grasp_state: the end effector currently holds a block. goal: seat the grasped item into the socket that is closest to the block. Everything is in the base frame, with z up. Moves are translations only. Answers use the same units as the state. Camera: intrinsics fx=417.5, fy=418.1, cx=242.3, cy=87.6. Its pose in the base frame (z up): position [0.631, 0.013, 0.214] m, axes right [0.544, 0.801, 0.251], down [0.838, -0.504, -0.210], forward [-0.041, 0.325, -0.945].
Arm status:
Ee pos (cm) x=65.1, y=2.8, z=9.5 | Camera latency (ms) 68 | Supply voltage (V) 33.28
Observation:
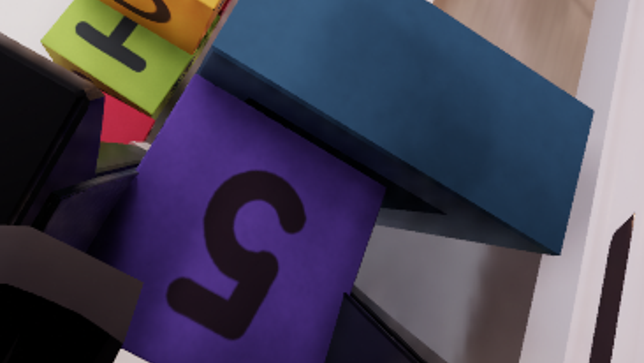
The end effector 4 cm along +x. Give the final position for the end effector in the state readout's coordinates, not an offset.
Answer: x=69.1, y=2.8, z=9.5
